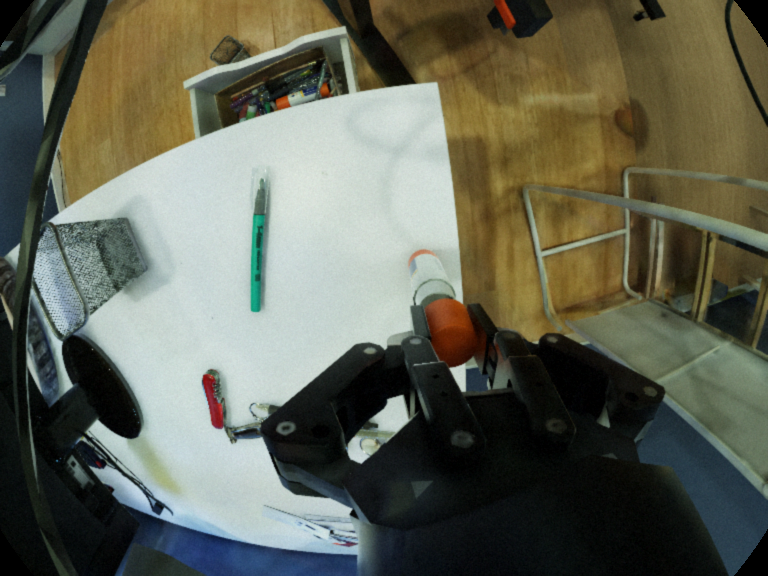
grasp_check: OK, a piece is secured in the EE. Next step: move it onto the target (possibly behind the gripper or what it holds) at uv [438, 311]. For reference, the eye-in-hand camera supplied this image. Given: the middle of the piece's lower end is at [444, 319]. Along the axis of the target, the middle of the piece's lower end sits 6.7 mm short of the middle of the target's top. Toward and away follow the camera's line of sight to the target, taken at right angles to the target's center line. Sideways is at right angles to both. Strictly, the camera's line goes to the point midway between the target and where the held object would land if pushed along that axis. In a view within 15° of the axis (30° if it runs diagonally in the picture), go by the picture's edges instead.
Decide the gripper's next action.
Tilt the piece's back end 8° toward the viewer, pivoting on its leading end. Move the piece 1.6 mm to the left and 2.4 mm toward the viewer. Then push it straight on.
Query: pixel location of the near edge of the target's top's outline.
[432, 293]
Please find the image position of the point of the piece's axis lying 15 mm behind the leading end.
[448, 336]
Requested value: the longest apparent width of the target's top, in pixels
42 px
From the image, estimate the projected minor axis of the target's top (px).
37 px
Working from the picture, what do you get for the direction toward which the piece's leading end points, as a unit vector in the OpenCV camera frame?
[0.01, -0.47, 0.88]
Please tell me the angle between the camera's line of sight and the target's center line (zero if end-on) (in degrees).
26°
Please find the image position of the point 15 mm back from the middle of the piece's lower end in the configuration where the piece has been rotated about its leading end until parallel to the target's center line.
[448, 332]
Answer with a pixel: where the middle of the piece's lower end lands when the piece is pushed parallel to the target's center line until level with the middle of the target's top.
[442, 314]
